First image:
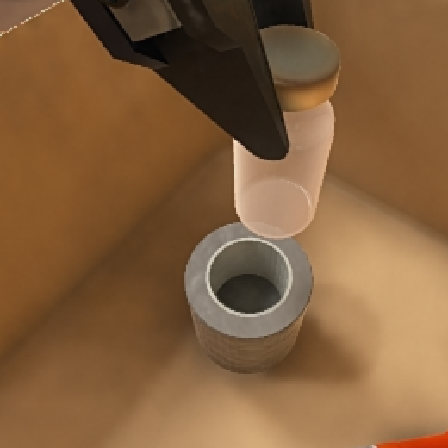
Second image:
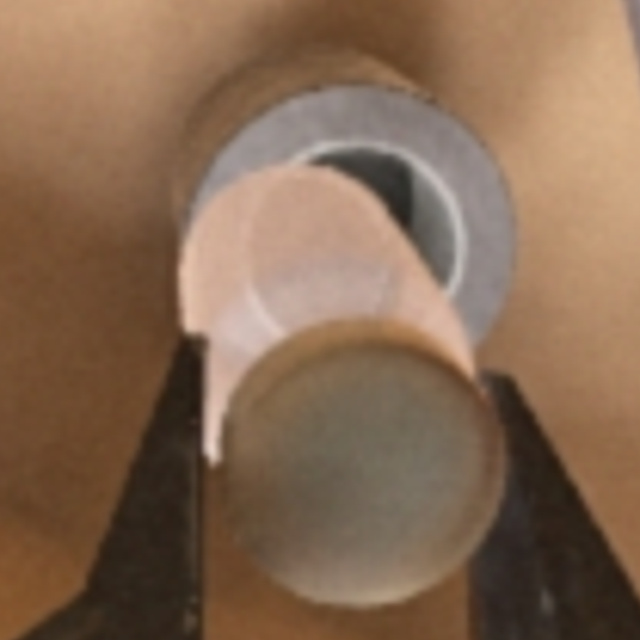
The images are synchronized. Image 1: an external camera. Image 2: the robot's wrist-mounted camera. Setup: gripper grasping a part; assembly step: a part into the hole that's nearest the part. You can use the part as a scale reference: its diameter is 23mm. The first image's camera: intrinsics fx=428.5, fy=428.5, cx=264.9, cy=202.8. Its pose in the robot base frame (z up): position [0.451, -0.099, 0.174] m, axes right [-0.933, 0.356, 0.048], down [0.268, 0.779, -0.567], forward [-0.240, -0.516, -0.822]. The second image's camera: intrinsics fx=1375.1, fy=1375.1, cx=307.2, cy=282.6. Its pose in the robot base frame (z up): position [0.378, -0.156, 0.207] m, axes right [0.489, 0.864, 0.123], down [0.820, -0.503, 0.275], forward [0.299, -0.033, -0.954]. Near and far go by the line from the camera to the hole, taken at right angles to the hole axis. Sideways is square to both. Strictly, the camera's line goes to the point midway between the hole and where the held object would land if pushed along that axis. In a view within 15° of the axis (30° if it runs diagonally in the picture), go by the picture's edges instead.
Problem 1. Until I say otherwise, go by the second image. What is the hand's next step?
Shift the part 7 mm right and 9 mm away from the camera. Then slide it straight in.
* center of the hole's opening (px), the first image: (249, 275)
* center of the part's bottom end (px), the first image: (275, 206)
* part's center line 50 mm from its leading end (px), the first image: (290, 60)
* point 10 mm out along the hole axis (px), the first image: (249, 261)
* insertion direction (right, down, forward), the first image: [-0.05, 0.57, 0.82]
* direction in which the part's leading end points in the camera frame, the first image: [-0.04, 0.58, 0.81]
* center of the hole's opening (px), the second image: (352, 252)
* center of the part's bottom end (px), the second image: (292, 269)
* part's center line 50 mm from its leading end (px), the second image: (363, 470)
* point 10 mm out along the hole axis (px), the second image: (366, 274)
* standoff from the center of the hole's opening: 26 mm
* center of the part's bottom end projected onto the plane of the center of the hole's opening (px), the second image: (268, 213)
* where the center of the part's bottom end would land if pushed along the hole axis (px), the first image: (270, 249)
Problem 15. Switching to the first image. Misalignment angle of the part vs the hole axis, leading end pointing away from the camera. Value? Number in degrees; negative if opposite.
-1
